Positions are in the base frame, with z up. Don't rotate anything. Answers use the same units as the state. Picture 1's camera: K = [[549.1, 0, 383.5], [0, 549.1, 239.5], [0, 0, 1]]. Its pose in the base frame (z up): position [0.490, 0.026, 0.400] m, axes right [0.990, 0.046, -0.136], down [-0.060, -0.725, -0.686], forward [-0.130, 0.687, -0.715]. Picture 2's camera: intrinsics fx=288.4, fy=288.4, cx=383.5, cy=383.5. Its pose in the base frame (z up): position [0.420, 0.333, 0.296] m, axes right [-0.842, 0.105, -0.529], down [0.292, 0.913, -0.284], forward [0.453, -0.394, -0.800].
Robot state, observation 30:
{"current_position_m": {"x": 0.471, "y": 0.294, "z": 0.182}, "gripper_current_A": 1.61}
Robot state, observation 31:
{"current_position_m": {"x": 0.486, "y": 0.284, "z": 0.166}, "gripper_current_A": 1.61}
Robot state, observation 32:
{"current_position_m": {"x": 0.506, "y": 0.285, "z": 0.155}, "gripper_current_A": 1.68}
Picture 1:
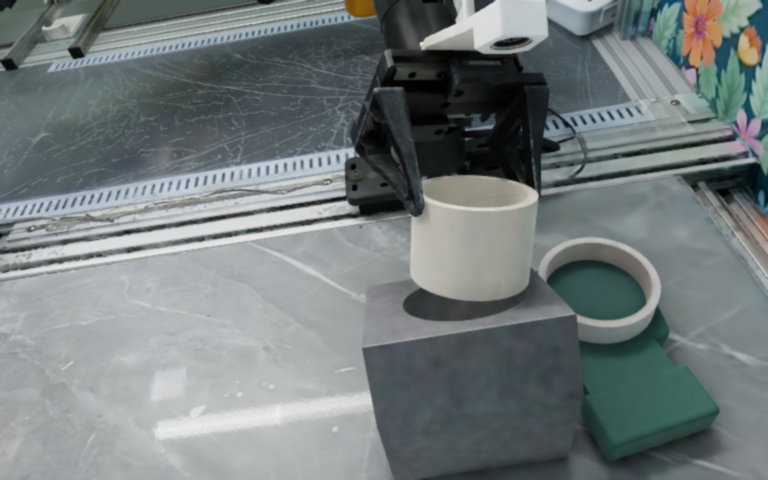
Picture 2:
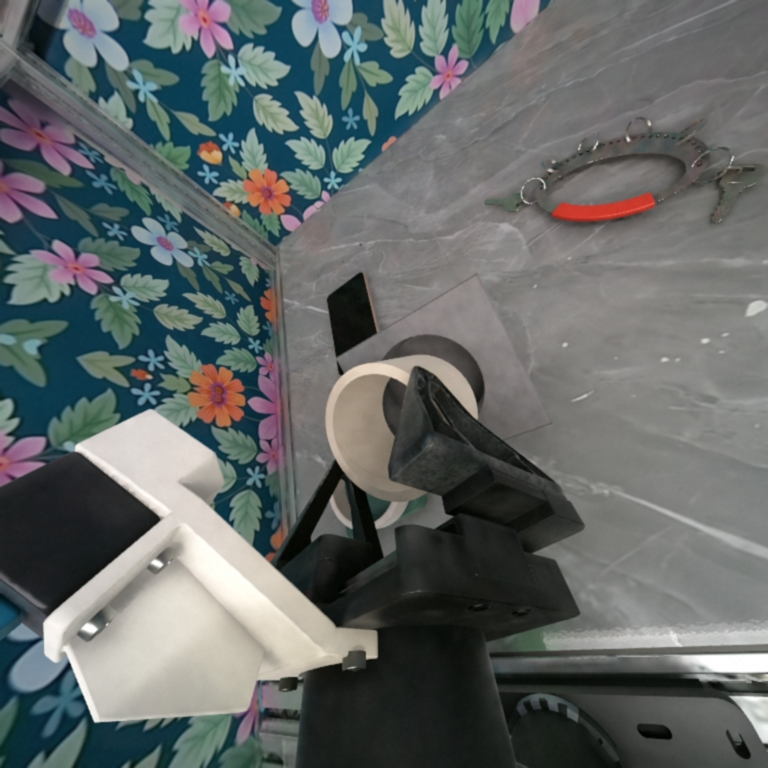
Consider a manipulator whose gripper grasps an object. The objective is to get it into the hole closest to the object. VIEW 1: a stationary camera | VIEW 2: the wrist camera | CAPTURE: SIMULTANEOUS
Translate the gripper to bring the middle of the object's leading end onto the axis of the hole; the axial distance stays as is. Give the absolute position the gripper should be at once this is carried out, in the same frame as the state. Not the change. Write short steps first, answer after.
Now at {"x": 0.506, "y": 0.285, "z": 0.155}
Move by {"x": -0.005, "y": -0.009, "z": 0.005}
x: 0.506 - 0.005 = 0.501
y: 0.285 - 0.009 = 0.276
z: 0.155 + 0.005 = 0.160
Answer: {"x": 0.501, "y": 0.276, "z": 0.160}

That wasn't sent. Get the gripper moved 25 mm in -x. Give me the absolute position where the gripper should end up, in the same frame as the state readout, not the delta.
{"x": 0.481, "y": 0.285, "z": 0.155}
